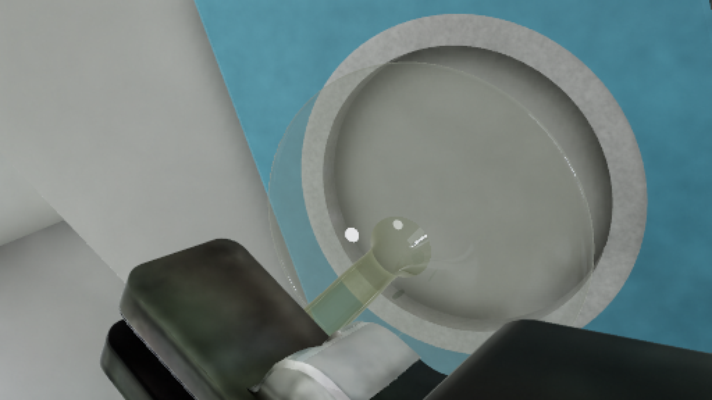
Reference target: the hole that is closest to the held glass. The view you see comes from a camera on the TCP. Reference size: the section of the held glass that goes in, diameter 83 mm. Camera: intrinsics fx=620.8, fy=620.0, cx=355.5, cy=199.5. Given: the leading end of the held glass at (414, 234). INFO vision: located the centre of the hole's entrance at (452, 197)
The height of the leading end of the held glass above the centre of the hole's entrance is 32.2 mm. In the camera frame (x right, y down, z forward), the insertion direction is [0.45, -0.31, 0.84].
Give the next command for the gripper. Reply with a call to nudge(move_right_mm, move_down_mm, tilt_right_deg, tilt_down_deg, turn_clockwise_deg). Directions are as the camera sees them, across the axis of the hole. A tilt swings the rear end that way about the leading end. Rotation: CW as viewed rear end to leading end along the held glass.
nudge(-1.1, 1.2, 0, 0, 0)

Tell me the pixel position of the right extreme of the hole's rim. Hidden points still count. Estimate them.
(611, 223)

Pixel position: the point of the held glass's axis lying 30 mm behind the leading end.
(358, 285)

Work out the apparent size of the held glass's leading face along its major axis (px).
345 px

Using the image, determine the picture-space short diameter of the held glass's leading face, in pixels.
297 px

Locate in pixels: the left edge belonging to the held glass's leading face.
(272, 206)

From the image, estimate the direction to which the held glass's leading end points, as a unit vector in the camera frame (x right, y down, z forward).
[0.45, -0.30, 0.84]

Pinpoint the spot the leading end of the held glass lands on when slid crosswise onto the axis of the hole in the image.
(409, 237)

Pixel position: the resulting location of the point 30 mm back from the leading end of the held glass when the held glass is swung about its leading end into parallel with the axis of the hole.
(358, 286)

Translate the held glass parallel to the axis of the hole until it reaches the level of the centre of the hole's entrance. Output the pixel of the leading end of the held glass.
(456, 194)

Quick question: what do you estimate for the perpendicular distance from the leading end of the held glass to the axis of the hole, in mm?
1.6 mm

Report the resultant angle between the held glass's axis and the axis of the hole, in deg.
0 deg
